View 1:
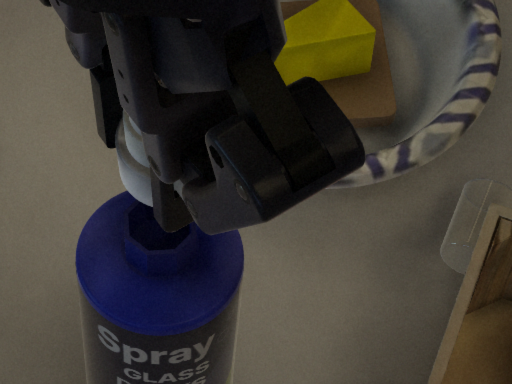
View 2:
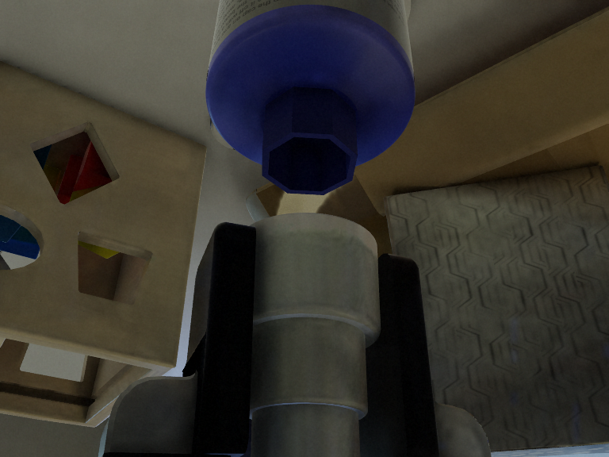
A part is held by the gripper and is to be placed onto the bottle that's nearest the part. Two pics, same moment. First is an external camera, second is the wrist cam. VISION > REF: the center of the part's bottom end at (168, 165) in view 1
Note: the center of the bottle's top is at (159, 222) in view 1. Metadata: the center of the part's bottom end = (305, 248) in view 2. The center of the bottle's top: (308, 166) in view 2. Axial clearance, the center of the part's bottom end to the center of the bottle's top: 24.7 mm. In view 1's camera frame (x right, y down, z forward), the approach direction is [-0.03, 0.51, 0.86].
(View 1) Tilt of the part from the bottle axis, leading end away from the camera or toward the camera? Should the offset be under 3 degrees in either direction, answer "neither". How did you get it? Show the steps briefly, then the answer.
If it were straight, the part would be seen about 32° from end-on
It's seen about 28° from end-on
Its back end leans 32 - 28 = 4° toward the camera, so its leading end points away from the camera
Answer: Away
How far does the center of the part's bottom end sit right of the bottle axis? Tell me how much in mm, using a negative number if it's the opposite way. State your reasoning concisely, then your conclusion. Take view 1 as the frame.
Leading end at (168, 165), bottle at (159, 222)
Gap along the axis ≈ 24.7 mm
Pushed straight on, it lands at (169, 209)
Its miss has a component of 10.2 px right
Scale that way ≈ 3.44 px/mm
Offset = 10.2 / 3.44 = 3.0 mm
Answer: 3.0
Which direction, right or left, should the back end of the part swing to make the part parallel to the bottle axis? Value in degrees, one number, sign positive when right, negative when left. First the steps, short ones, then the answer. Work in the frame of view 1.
Leading end at (168, 165)
10 mm back along its center line: (166, 148)
If it were straight, that would be at (168, 146)
The difference has a component of 1.4 px left
At about 3.66 px/mm, that's 1.4 / 3.66 = 0.4 mm
Its back end leans asin(0.4 / 10) = 2° that way, so its leading end points right
Answer: 2
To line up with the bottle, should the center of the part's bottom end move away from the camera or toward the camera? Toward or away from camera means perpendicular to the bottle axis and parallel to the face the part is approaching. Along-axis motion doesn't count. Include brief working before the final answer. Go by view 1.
View 1: leading end at (168, 165), bottle at (159, 222)
View 2: leading end at (305, 248), bottle at (308, 166)
Let g be the gap along the axis, d the offset away from view 1's camera, and s the offset to the right in view 1
s ≈ 3.0 mm
In view 1 it looks 15.7 mm out along the axis: 0.49 g + 0.87 d - 0.01 s = 15.7
In view 2 it looks 15.7 mm out along the axis: 0.77 g - 0.49 d - 0.41 s = 15.7
Solving: g = 24.7 mm, d = 4.2 mm
Answer: Toward
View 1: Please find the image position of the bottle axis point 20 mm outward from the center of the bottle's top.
(158, 187)
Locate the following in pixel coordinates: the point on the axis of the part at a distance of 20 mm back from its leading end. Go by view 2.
(304, 349)
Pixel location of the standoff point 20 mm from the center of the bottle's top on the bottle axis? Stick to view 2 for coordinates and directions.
(306, 241)
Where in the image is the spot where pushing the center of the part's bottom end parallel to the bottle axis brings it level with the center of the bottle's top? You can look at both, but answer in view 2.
(307, 151)
